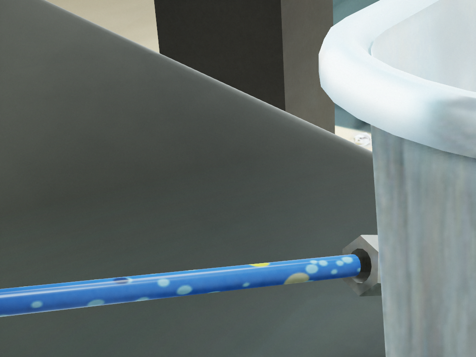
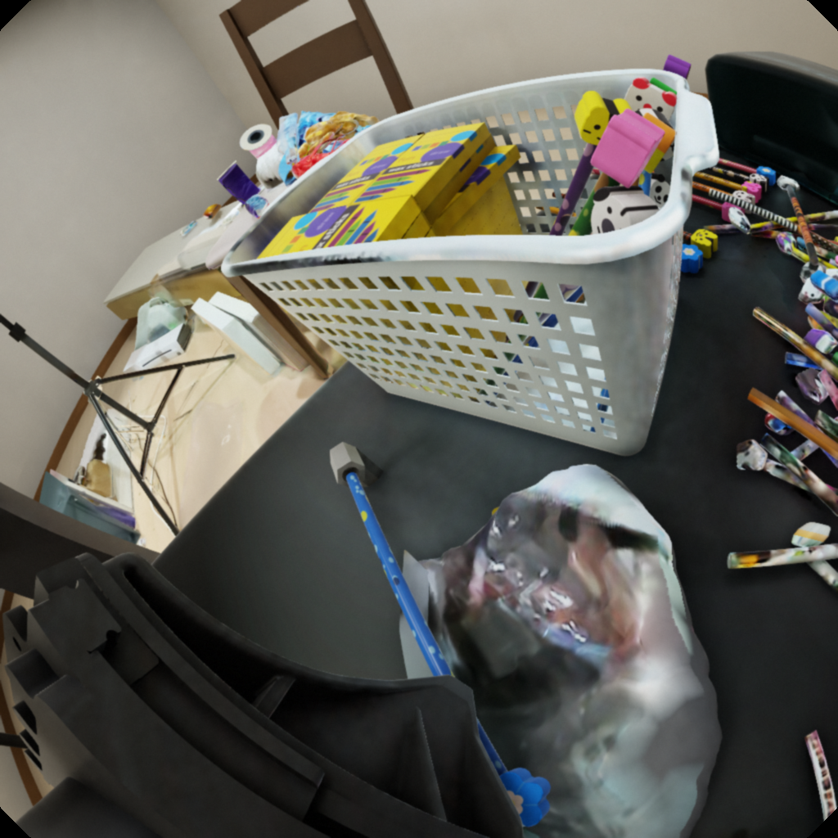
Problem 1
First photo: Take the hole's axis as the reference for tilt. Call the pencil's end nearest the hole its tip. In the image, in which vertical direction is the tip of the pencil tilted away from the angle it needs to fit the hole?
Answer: Up
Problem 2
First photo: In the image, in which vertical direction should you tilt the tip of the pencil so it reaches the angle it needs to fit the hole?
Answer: Down
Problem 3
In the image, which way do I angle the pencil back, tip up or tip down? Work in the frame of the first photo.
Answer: Tip down
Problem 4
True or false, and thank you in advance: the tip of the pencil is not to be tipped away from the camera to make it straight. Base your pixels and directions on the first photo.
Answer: False
